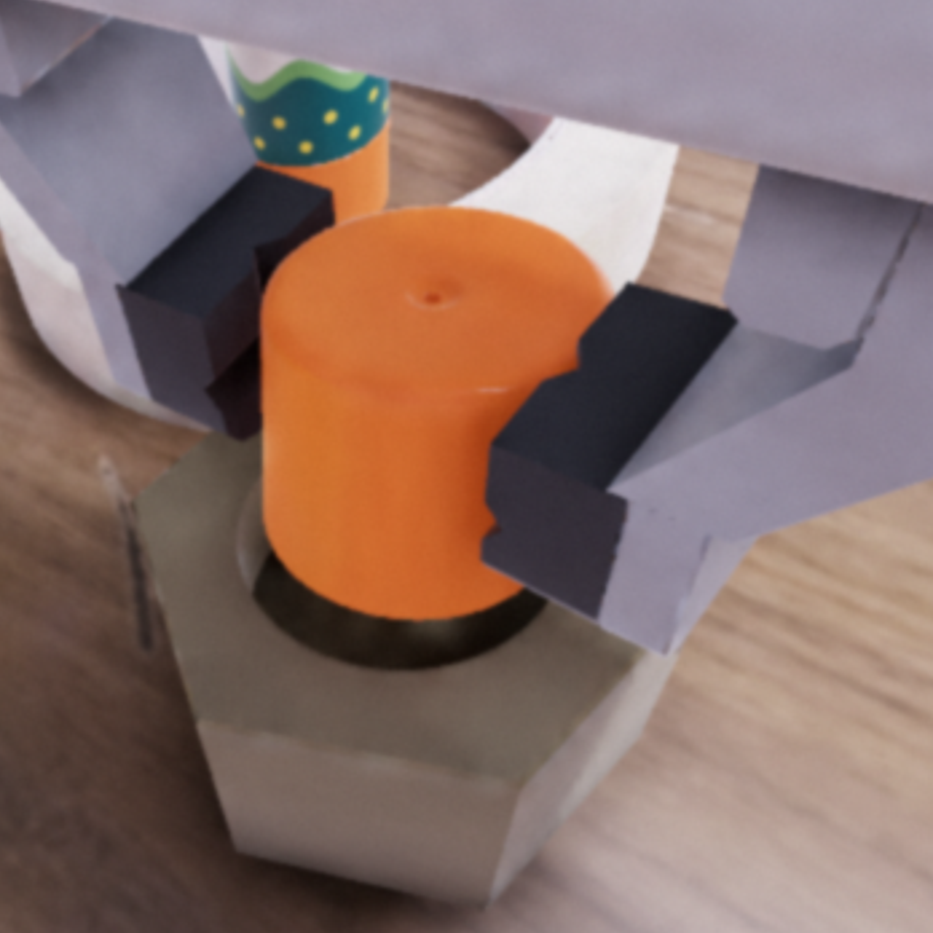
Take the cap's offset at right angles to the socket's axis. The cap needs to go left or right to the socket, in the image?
Left
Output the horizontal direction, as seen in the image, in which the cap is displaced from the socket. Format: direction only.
right
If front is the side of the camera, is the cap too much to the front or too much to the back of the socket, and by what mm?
Too much to the front, 3 mm.
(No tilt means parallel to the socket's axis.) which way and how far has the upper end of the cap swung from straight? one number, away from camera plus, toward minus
+8°
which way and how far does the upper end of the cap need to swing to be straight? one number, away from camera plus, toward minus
-8°
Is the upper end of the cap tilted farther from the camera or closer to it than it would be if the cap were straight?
farther
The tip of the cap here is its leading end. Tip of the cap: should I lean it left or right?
Right.
